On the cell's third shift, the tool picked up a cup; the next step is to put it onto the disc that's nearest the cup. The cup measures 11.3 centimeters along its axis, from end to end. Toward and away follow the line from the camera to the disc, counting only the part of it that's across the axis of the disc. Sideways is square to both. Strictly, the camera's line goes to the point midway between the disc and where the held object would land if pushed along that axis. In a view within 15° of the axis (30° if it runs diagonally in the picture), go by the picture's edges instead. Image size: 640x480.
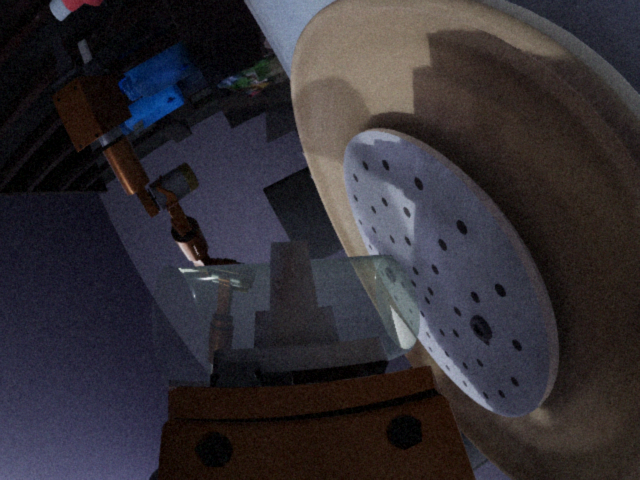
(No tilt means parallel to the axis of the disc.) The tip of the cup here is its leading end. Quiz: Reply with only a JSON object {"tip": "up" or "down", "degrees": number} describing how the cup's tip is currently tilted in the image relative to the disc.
{"tip": "down", "degrees": 16}
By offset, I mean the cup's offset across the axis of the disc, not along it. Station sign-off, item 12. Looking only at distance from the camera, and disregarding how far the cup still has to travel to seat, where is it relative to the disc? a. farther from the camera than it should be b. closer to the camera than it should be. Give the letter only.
a
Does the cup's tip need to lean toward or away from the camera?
It needs to lean toward the camera.
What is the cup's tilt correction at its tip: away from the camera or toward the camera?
The tip needs 14° toward the camera.
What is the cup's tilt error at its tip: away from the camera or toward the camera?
The tip is off by 14° away from the camera.
